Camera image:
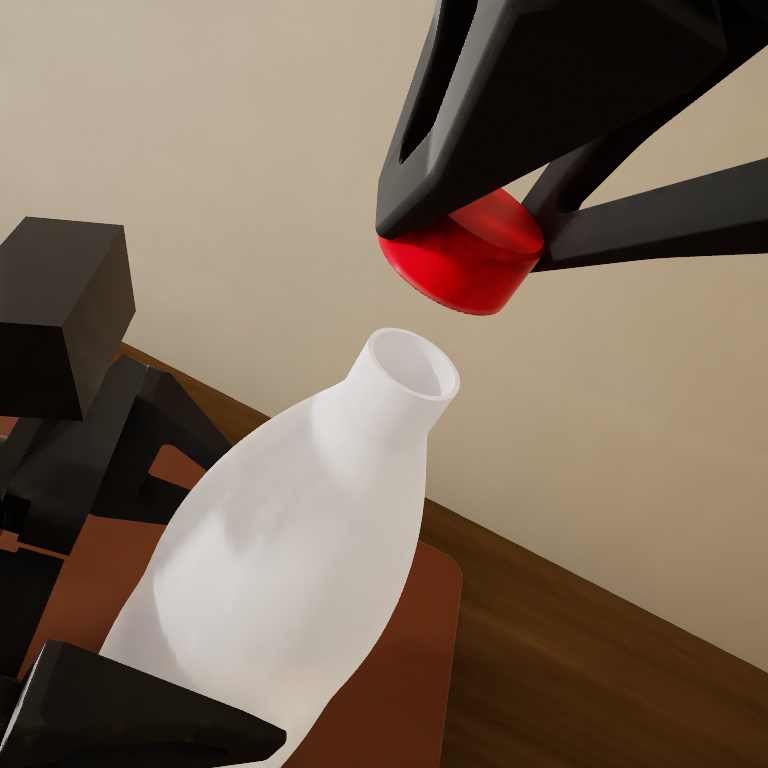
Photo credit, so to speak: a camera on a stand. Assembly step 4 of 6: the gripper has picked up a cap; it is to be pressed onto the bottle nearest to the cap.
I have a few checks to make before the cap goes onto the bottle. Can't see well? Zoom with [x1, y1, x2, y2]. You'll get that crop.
[200, 110, 560, 470]
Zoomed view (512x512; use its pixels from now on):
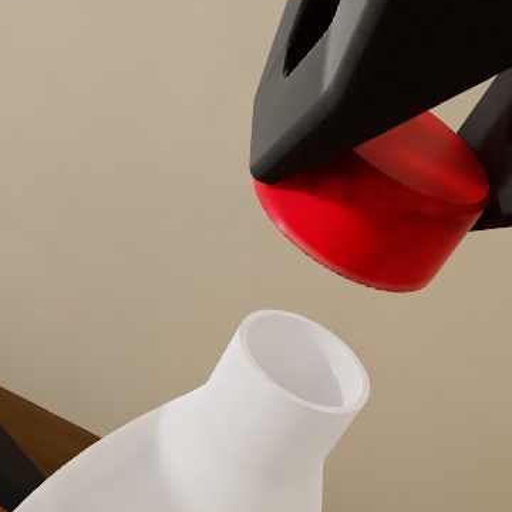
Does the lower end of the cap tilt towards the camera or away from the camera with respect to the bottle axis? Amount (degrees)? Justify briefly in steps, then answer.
If it were straight, the cap would be seen about 67° from end-on
It's seen about 64° from end-on
Its tail end leans 67 - 64 = 3° towards the camera, so its lower end points away from the camera
So: away, 3 degrees
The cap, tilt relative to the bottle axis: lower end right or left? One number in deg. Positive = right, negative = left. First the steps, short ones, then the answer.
Lower end at [345, 220]
10 mm back along its center line: [381, 166]
If it were straight, that would be at [379, 163]
The difference has a component of 2.9 px right
At about 7.07 px/mm, that's 2.9 / 7.07 = 0.4 mm
Its tail end leans asin(0.4 / 10) = 2° that way, so its lower end points left
So: -2
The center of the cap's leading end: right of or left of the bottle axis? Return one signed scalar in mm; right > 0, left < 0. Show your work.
Lower end at [345, 220], bottle at [305, 358]
Gap along the axis ≈ 26.5 mm
Pushed straight on, it lands at [267, 349]
Its miss has a component of 37.4 px left
Scale that way ≈ 6.04 px/mm
Offset = 37.4 / 6.04 = 6.2 mm
So: -6.2
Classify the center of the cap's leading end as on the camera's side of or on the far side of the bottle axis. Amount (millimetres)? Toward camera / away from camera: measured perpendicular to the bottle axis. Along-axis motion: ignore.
camera's side, 4.1 mm
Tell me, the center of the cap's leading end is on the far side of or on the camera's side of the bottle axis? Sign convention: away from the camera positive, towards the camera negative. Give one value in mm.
-4.1
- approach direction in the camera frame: [-0.43, 0.70, 0.57]
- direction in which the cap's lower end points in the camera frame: [-0.45, 0.65, 0.61]
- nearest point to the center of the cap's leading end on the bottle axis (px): [386, 232]
